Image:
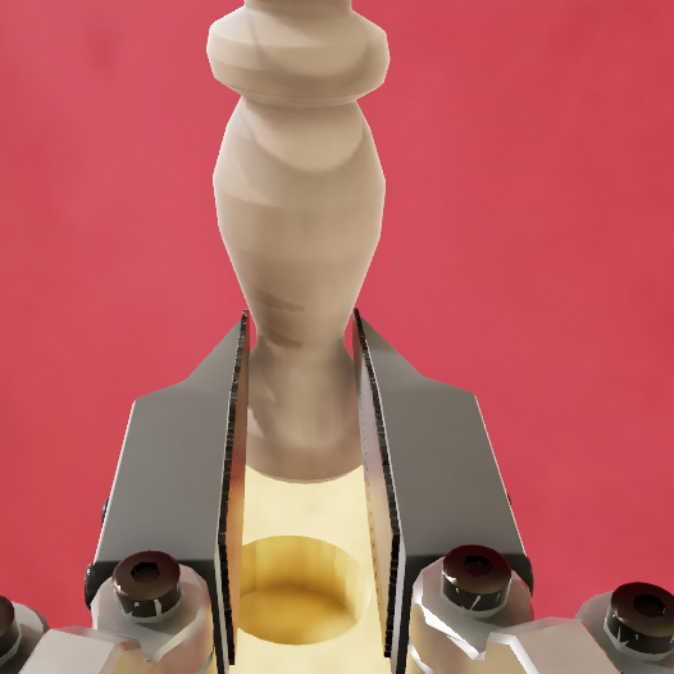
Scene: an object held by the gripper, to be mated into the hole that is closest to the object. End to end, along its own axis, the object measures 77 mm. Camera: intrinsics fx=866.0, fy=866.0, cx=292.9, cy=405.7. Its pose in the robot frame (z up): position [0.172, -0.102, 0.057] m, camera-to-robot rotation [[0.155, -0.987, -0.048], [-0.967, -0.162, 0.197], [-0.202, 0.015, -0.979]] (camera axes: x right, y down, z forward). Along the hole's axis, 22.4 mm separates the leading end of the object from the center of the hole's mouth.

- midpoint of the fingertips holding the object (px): (300, 319)
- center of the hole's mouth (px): (292, 586)
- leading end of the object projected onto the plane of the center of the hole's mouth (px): (295, 546)
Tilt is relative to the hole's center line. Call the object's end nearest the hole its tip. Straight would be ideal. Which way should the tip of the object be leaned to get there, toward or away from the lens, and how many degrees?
Away from the lens, 2°
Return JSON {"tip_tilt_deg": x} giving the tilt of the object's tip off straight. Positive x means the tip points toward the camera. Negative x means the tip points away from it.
{"tip_tilt_deg": 2}
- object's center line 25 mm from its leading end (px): (307, 309)
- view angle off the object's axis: 53°
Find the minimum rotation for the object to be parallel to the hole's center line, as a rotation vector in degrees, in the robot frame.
[0, -2, -1]
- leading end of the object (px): (300, 447)
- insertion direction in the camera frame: [-0.04, 0.80, 0.60]
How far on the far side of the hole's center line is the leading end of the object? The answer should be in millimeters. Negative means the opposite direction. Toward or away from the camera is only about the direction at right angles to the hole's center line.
9.2
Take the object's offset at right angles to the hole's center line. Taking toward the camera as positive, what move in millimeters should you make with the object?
9.2 mm
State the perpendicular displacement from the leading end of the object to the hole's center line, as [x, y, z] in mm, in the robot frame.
[-5.1, -1.8, 7.4]
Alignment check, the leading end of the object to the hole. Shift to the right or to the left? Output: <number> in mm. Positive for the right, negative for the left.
-0.2
